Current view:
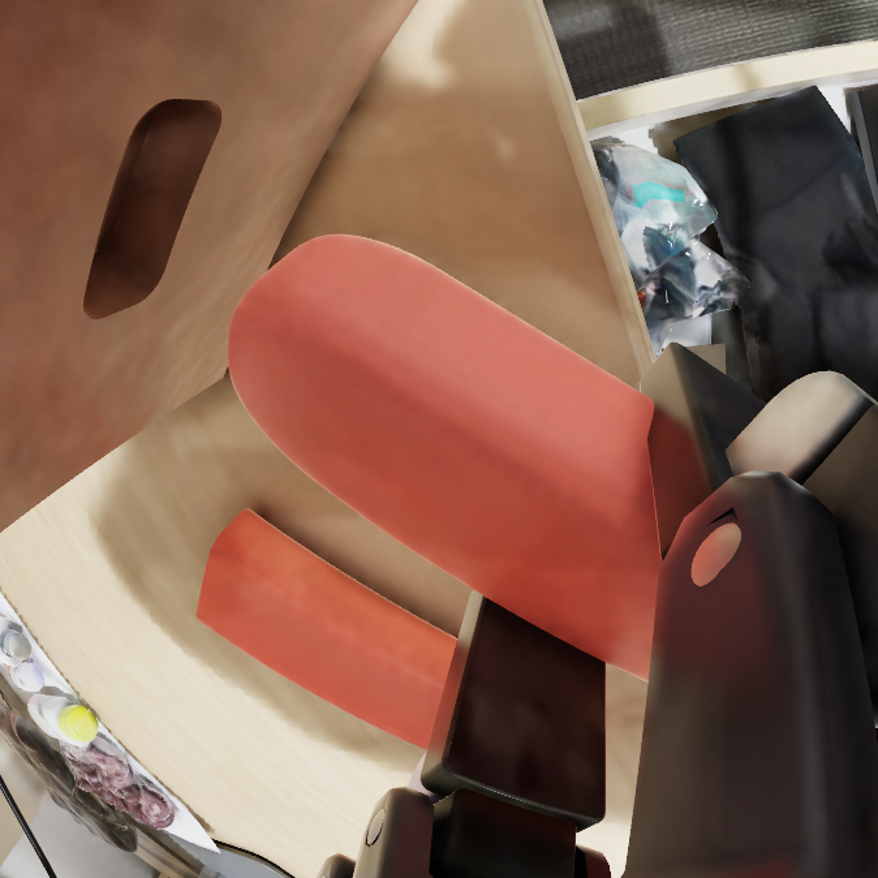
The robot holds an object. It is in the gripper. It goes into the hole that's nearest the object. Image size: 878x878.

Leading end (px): (260, 305)
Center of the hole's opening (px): (148, 213)
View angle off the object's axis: 69°
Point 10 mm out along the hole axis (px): (191, 251)
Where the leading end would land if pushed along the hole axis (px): (145, 206)

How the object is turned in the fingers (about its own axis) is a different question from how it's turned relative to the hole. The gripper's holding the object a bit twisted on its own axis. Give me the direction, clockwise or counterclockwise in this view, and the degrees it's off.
Counterclockwise, 25°

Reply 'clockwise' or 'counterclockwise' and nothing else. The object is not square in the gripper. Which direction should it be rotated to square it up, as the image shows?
clockwise

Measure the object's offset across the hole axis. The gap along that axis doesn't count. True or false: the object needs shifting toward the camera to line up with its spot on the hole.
False

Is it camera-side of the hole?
Yes.

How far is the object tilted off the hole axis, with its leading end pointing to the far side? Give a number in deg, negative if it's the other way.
0

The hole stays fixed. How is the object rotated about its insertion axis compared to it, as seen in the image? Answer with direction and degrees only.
counterclockwise 23 degrees

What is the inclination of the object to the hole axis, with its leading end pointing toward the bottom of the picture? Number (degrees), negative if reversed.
+1
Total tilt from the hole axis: 1°
